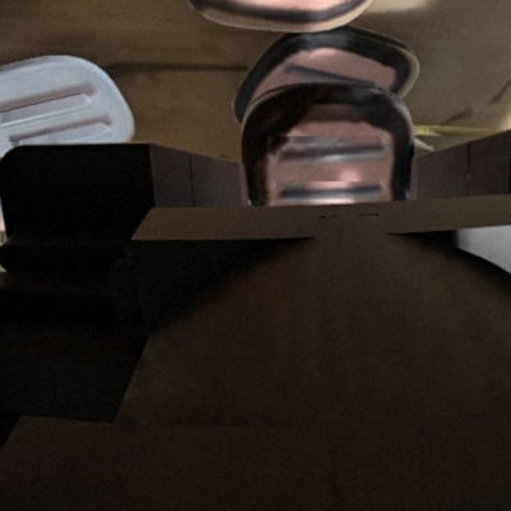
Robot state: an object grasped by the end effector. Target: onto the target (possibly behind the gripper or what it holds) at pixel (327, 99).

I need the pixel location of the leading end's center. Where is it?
(327, 154)
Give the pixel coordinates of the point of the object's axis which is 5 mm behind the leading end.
(327, 164)
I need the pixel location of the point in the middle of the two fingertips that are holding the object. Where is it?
(333, 176)
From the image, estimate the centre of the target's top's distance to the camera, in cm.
17.5 cm
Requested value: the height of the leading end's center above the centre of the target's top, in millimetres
11 mm
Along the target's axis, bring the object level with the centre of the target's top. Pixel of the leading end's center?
(319, 119)
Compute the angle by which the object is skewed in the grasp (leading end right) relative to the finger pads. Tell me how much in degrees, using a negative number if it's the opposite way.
1
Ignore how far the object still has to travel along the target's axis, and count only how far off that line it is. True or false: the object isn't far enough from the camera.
False
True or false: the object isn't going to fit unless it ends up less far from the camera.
True
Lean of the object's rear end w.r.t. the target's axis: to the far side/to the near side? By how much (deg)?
near side, 27 deg
